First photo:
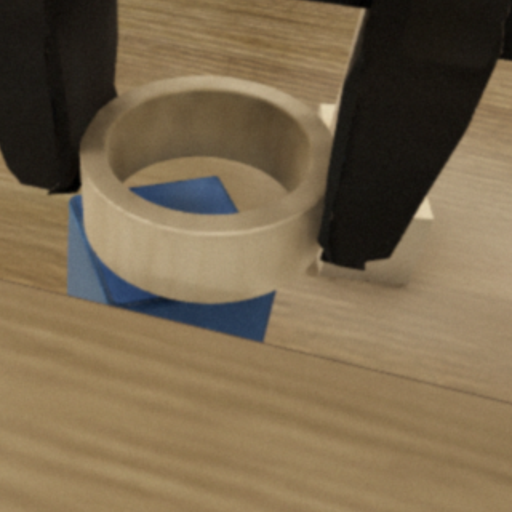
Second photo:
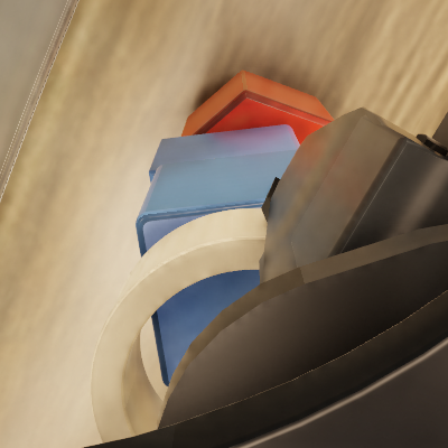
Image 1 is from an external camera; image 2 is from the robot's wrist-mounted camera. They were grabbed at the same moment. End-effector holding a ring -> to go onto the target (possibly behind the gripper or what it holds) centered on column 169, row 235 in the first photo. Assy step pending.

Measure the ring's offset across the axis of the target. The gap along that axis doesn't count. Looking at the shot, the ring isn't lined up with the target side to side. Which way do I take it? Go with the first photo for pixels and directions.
Left
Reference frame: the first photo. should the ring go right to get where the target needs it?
no
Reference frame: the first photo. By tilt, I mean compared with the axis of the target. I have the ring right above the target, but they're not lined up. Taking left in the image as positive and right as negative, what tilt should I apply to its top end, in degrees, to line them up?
-3.7°
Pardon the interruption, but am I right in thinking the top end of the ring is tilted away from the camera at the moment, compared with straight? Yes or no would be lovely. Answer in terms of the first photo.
No
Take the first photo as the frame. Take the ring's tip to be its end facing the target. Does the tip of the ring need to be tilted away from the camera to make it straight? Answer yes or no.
no
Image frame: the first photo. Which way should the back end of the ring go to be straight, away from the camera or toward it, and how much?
Away from the camera, 2.1 degrees.
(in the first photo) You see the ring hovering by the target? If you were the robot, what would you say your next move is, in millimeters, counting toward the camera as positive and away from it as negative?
+2 mm
